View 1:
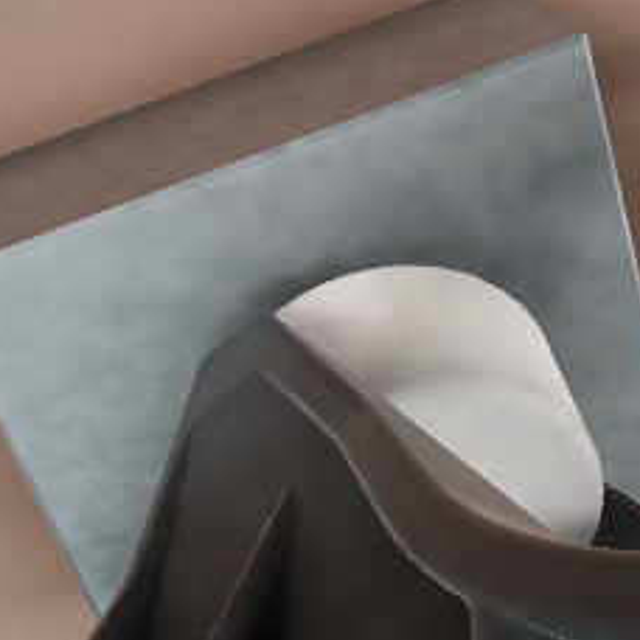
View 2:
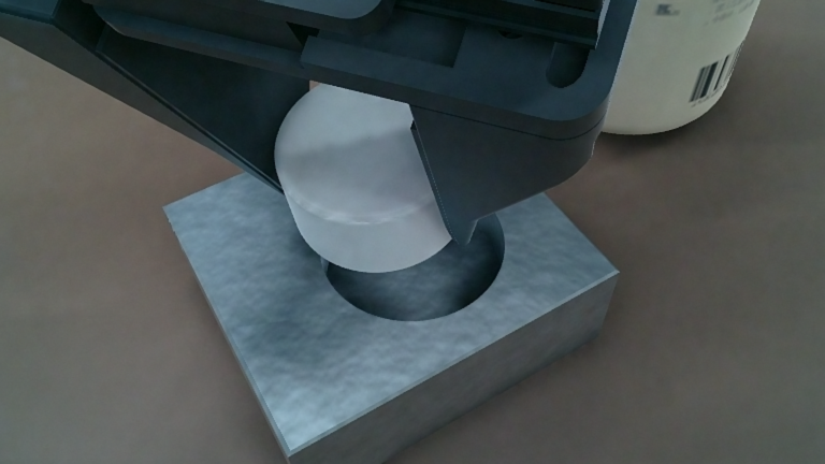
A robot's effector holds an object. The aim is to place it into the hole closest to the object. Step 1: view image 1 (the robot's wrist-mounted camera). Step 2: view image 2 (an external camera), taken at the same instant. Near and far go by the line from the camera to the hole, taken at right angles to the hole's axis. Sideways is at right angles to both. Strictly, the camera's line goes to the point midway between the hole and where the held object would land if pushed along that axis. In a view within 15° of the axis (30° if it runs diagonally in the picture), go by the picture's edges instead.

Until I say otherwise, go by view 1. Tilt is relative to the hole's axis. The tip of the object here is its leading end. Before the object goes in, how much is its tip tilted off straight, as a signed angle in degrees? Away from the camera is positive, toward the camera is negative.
-4°
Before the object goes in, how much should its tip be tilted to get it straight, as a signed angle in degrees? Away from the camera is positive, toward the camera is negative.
+4°
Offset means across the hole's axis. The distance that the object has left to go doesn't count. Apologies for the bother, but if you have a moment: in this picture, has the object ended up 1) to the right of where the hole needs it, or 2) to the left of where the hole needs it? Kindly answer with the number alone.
2
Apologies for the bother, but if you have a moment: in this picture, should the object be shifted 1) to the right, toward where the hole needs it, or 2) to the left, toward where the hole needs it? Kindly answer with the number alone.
1
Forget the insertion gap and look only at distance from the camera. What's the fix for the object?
Move it away from the camera.
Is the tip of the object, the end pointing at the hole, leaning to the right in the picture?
Yes
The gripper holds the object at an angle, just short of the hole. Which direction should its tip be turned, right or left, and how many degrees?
Left, 7 degrees
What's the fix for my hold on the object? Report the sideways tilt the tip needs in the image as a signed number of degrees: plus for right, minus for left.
-7°
